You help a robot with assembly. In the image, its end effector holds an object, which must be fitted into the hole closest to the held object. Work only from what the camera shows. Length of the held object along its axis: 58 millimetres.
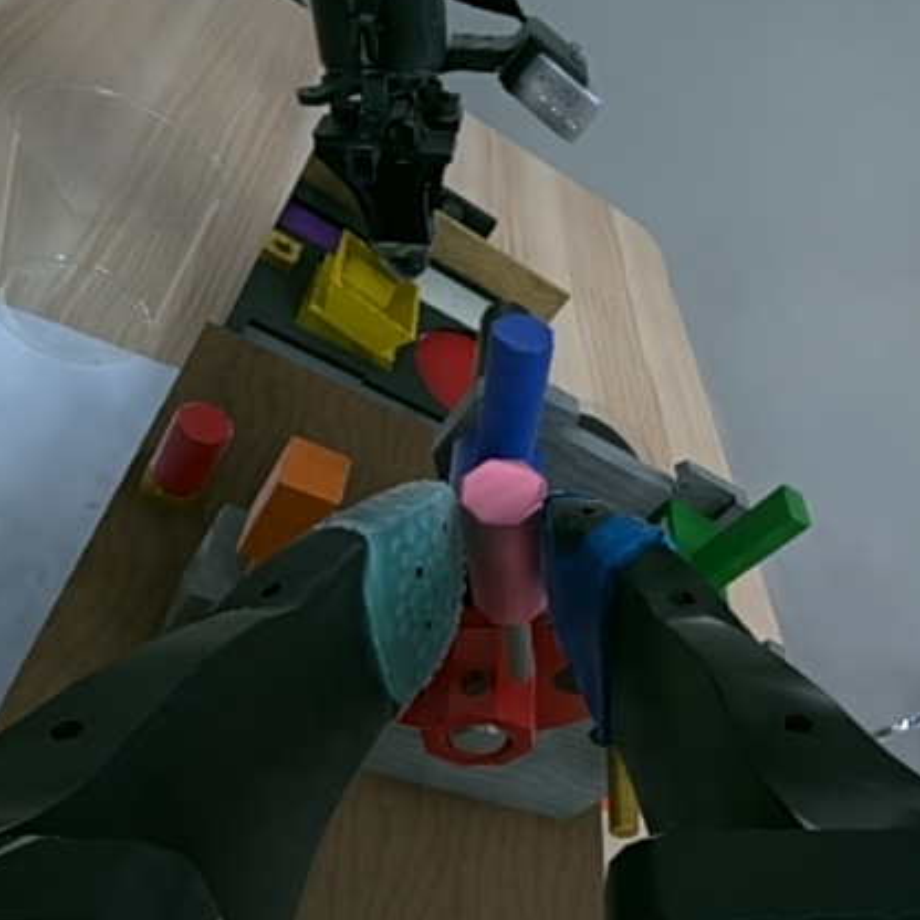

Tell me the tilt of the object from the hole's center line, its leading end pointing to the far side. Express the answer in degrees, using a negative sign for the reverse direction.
5
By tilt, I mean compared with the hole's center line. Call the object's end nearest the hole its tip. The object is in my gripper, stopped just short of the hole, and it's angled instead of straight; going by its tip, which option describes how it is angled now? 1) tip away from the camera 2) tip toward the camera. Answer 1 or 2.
1
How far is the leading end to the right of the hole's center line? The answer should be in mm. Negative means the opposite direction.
9
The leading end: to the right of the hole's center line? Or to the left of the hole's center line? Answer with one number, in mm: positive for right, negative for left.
9
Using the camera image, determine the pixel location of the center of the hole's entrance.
[473, 683]
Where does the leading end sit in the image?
[520, 675]
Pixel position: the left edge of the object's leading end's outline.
[508, 677]
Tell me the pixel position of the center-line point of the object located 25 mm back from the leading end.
[513, 610]
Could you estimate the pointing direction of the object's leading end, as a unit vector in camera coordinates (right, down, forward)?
[-0.03, 0.64, 0.77]
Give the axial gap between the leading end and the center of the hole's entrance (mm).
1
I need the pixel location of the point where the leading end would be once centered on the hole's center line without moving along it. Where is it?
[472, 680]
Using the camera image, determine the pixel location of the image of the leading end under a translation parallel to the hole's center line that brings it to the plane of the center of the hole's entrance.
[520, 678]
